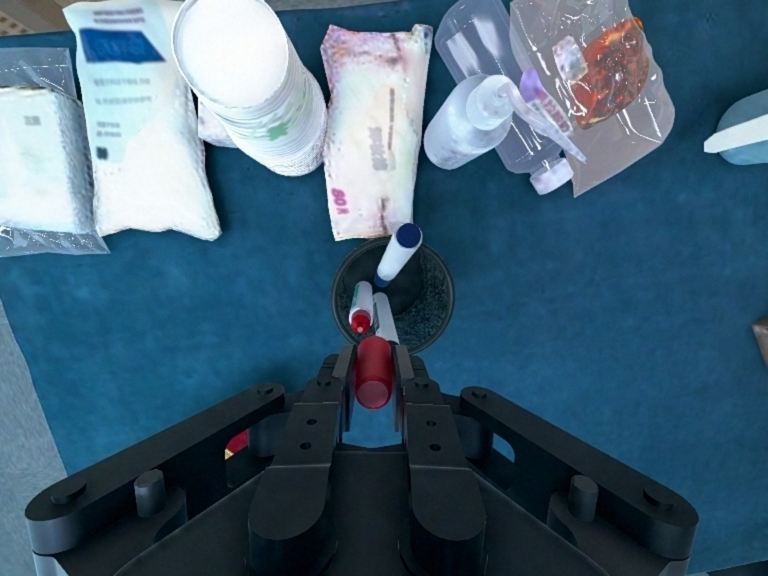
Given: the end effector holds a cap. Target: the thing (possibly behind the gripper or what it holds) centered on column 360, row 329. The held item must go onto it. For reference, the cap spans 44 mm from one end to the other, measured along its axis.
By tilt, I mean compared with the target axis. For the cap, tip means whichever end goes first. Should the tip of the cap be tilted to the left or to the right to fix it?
The tip should be tilted to the left.
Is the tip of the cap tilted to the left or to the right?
The tip is tilted to the right.
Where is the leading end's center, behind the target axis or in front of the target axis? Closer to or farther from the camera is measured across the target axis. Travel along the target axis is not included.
behind
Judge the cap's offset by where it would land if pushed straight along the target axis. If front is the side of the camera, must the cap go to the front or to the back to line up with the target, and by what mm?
To the front, 3.1 mm.
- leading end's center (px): (374, 351)
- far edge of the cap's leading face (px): (375, 367)
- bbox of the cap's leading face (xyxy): [357, 335, 391, 367]
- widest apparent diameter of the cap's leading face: 34 px
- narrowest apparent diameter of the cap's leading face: 32 px
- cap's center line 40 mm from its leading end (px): (373, 389)
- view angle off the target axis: 18 degrees
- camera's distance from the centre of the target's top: 19.9 cm
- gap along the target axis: 28.9 mm
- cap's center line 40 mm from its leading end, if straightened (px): (379, 390)
